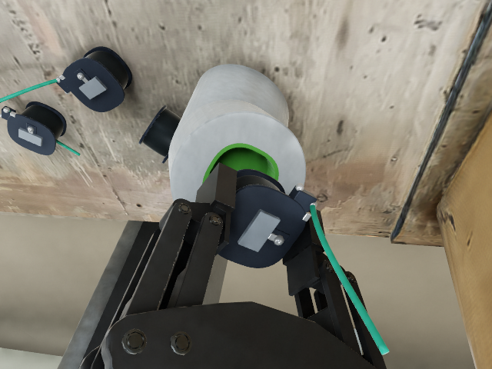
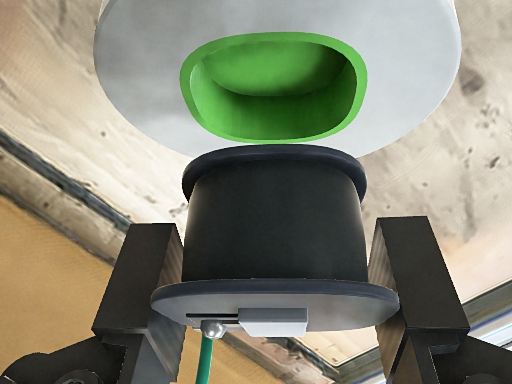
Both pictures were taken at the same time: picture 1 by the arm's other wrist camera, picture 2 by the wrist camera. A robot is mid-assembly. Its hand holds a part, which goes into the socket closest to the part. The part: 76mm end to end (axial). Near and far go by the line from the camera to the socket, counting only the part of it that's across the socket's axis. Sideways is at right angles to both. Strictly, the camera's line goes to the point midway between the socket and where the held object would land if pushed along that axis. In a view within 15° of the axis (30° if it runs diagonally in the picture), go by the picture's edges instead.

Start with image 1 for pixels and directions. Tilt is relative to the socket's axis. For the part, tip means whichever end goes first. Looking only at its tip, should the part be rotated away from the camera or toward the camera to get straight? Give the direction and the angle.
Away from the camera, 2°
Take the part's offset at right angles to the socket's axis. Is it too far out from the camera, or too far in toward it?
Too far out from the camera, 1 mm.
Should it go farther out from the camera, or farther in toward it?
Farther in toward the camera, 1 mm.
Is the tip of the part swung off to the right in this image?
Yes.
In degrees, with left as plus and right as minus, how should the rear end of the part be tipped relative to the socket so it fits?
-4°
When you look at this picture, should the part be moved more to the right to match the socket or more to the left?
right
